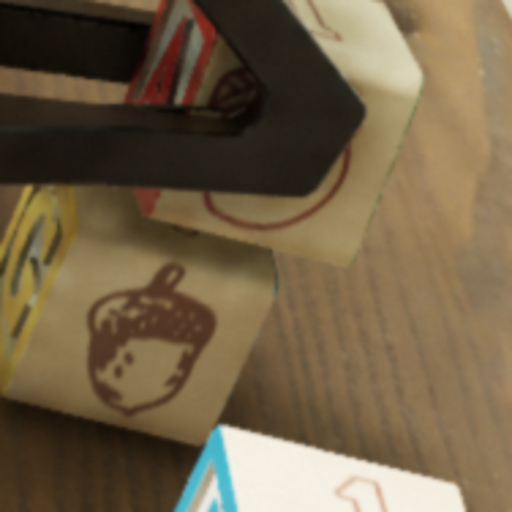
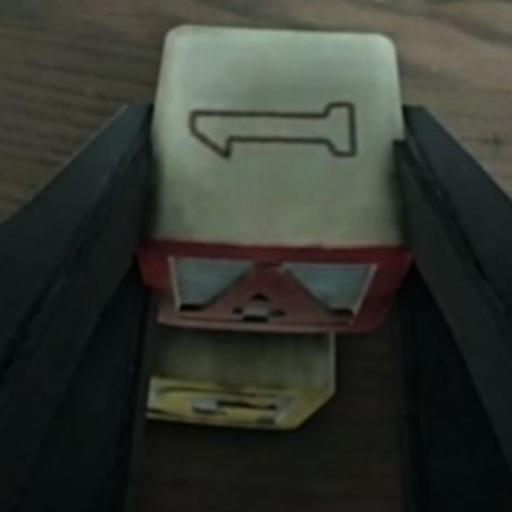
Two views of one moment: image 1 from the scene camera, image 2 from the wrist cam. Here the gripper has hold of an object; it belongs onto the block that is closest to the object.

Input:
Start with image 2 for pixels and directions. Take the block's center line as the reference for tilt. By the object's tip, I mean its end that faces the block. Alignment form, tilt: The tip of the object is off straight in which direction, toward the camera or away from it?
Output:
The tip is off straight by 3° away from the camera.
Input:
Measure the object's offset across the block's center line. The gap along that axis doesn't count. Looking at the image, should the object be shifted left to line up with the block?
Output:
Yes
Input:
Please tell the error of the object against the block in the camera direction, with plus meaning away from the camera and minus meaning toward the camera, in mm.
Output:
+8.0 mm
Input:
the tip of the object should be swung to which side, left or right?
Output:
left
